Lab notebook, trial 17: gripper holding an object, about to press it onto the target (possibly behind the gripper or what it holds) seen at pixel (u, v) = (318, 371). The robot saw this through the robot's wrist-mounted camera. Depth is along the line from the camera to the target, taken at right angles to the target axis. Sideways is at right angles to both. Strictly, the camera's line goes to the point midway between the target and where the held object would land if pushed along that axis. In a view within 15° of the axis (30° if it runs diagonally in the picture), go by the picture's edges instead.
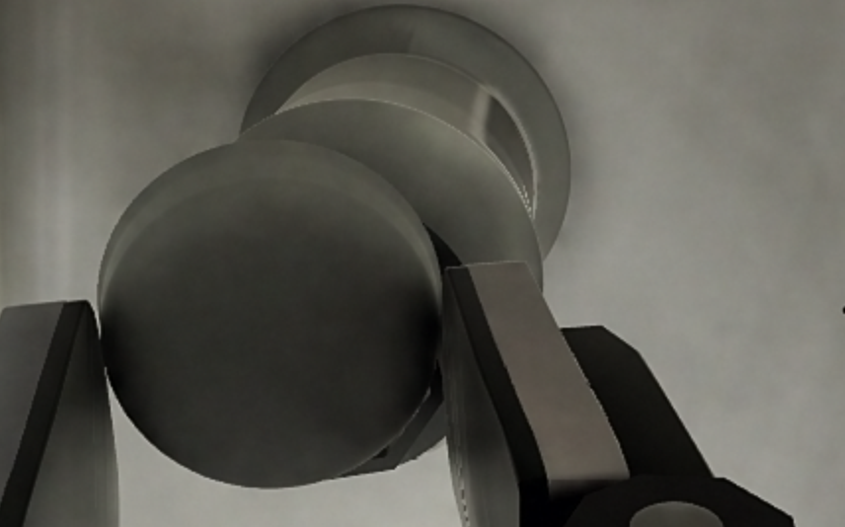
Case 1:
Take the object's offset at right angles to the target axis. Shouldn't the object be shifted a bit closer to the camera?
No
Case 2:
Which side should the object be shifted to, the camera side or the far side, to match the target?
The far side, 6.6 mm.
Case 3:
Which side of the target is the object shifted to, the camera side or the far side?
The camera side, 6.6 mm.
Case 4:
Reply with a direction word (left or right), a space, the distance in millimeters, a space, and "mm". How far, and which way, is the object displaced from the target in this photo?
left 6.4 mm
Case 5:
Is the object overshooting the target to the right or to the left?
left
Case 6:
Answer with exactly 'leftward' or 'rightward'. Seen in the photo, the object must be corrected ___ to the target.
rightward
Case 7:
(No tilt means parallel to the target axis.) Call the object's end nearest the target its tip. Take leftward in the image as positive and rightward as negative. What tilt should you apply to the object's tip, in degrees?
-12°
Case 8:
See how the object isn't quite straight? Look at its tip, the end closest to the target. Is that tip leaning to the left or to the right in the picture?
Left
